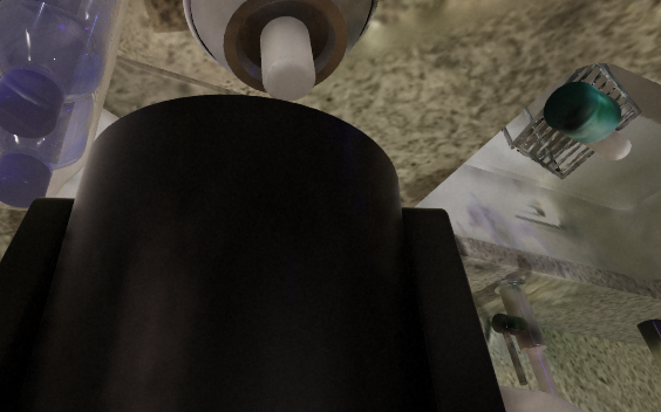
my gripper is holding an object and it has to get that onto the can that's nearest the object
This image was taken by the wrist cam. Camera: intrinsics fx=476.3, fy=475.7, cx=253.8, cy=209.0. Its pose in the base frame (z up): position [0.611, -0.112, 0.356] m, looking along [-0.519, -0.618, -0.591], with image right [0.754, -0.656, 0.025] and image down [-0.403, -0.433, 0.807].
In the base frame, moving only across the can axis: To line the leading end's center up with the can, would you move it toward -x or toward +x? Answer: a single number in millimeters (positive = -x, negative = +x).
-4.9
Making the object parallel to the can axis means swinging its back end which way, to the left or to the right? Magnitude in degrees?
right, 5°
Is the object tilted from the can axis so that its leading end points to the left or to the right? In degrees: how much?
right, 5°
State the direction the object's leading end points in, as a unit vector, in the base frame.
[0.14, 0.04, -0.99]
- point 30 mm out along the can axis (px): (300, 187)
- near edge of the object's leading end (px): (221, 92)
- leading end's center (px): (241, 198)
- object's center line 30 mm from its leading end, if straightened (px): (244, 376)
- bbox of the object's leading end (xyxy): [86, 93, 397, 258]
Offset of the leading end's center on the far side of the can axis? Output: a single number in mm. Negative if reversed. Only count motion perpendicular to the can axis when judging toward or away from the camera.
-5.7
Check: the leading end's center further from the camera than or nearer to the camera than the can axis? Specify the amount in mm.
nearer, 5.7 mm
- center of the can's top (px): (289, 83)
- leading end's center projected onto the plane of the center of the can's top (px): (240, 65)
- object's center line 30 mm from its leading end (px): (226, 383)
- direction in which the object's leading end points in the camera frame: [0.06, -0.87, 0.48]
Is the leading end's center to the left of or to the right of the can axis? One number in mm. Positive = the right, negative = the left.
-10.5
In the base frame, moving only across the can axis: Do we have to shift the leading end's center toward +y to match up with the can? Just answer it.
no
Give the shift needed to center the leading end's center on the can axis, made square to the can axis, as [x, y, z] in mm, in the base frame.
[4.9, -10.9, 0.0]
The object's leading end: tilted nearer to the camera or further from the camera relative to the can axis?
nearer
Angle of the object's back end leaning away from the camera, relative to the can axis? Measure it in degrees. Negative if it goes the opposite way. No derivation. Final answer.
7
